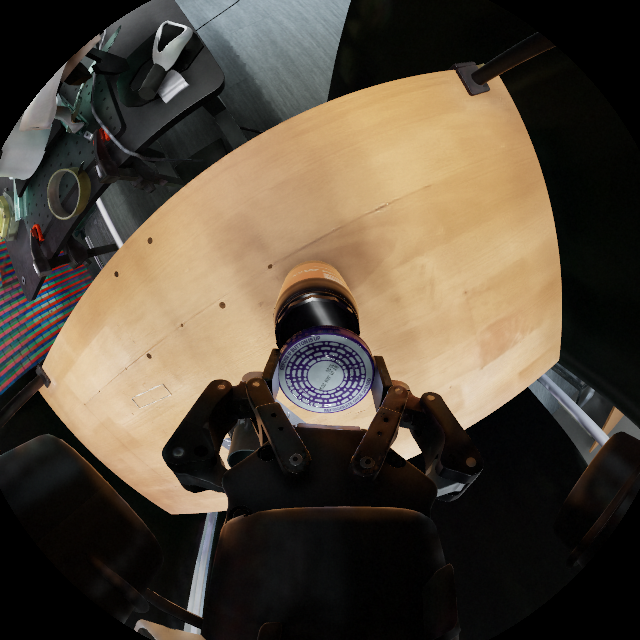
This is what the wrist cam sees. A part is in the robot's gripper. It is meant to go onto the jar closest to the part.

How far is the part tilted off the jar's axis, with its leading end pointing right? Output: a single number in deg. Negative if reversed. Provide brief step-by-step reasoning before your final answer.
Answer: Leading end at (325, 369)
10 mm back along its center line: (325, 377)
If it were straight, that would be at (326, 378)
The difference has a component of 1.0 px left
At about 1.53 px/mm, that's 1.0 / 1.53 = 0.7 mm
Its rear end leans asin(0.7 / 10) = 4° that way, so its leading end points right
Answer: 4
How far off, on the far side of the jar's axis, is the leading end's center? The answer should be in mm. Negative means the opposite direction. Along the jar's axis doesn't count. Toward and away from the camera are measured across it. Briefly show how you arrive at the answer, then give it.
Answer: Leading end at (325, 369), jar at (318, 338)
Gap along the axis ≈ 12.3 mm
Pushed straight on, it lands at (324, 360)
Its miss has a component of 22.7 px to the far side
Scale that way ≈ 1.22 px/mm
Offset = 22.7 / 1.22 = 18.6 mm
Answer: 18.6
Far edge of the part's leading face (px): (329, 406)
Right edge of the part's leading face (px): (373, 365)
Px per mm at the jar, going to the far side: 1.3
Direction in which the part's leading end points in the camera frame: [0.01, -0.36, 0.93]
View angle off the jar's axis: 27°
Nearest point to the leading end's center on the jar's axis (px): (318, 346)
